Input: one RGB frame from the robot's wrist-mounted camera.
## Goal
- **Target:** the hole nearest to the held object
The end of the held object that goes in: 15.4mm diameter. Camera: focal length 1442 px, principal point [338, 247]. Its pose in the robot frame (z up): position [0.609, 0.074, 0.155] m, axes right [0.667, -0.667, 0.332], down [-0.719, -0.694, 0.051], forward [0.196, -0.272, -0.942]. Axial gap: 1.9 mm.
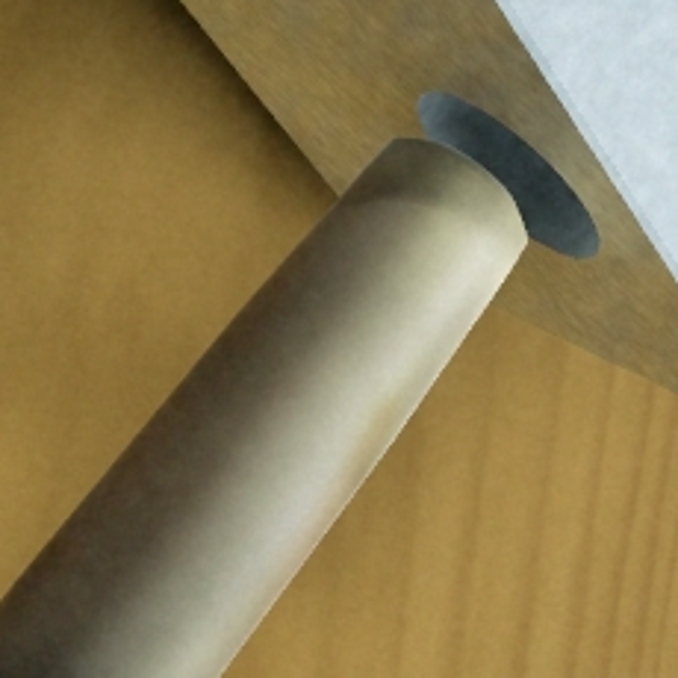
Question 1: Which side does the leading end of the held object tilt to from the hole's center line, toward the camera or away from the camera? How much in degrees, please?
Away, 1°
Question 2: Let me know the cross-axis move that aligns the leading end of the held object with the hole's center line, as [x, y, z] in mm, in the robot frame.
[0.0, -2.0, 0.6]
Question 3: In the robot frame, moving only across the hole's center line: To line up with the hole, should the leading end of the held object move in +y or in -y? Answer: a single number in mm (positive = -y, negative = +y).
2
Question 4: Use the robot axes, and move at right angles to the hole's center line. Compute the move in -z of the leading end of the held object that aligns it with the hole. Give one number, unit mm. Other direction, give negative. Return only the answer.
-1
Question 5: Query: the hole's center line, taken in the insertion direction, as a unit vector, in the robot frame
[1.00, 0.00, 0.00]
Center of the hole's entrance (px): [506, 177]
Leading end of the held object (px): [471, 175]
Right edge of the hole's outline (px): [594, 256]
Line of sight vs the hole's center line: 72°
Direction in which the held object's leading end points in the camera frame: [0.61, -0.76, 0.21]
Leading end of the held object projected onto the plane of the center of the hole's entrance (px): [486, 159]
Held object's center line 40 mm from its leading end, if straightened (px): [121, 558]
